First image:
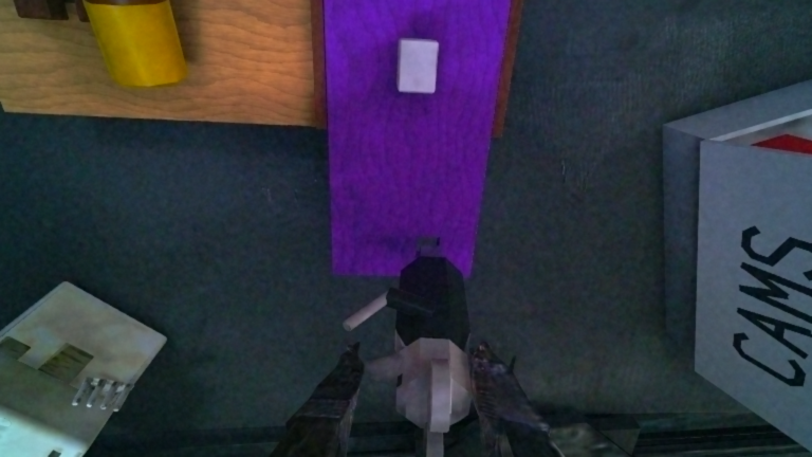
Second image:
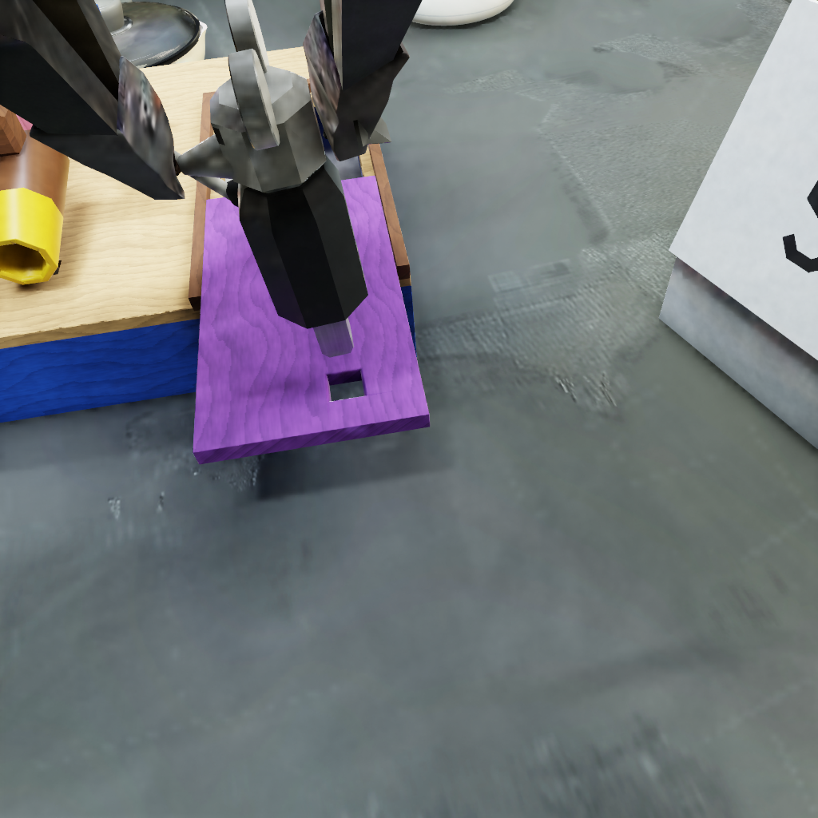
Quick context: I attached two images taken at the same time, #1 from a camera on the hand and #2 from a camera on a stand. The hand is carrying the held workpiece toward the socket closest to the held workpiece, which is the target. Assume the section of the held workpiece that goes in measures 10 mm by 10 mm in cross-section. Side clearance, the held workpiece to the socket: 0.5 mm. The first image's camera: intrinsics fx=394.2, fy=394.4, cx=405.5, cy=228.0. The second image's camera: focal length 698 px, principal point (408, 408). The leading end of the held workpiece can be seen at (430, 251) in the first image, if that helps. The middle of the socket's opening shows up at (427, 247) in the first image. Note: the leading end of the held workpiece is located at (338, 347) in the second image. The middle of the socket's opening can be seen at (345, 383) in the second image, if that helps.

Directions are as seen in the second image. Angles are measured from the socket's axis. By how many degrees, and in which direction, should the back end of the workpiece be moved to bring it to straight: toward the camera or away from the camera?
3°, away from the camera
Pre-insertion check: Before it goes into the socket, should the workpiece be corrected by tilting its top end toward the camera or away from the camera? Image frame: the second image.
Its top end should be tilted 3° away from the camera.
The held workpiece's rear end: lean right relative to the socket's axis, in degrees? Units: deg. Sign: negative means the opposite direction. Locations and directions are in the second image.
-4
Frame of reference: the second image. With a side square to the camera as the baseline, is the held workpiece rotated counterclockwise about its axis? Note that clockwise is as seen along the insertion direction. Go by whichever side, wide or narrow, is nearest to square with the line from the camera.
no
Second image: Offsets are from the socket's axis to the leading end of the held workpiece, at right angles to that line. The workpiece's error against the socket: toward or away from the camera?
Away
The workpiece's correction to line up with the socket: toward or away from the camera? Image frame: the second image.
Toward
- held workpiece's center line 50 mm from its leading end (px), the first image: (431, 324)
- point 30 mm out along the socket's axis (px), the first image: (432, 280)
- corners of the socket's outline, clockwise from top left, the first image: (416, 236), (439, 237), (437, 257), (414, 256)
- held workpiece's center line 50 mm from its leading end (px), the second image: (298, 220)
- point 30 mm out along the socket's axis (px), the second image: (331, 315)
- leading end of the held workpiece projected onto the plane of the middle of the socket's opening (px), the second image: (344, 373)
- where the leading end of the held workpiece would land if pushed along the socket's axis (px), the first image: (427, 239)
